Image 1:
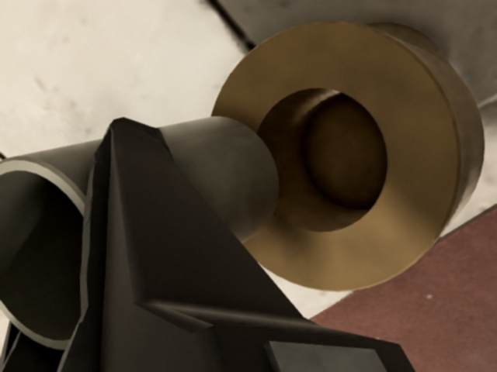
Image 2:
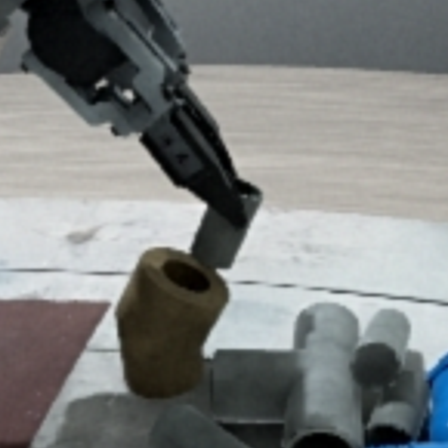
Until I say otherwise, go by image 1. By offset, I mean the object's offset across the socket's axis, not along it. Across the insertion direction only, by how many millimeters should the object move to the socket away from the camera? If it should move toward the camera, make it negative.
-14 mm
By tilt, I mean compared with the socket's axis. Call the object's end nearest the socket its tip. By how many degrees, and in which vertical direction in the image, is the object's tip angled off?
5° up
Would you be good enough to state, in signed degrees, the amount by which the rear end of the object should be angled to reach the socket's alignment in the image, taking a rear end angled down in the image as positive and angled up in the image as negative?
-5°
